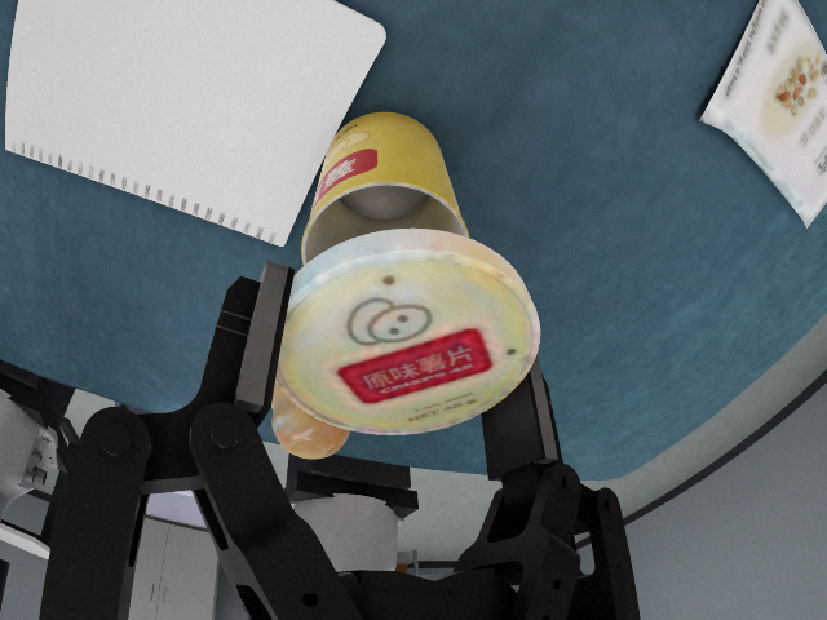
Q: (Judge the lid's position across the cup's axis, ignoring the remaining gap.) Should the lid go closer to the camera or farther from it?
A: Farther
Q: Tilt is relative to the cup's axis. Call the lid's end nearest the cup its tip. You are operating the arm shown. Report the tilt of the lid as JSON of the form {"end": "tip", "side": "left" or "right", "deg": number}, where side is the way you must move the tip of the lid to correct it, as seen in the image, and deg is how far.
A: {"end": "tip", "side": "right", "deg": 2}
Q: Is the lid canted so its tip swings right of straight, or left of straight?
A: Left
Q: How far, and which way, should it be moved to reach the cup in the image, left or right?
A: 4 mm left
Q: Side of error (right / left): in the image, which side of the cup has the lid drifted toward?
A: Right
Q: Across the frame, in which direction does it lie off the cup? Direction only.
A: right
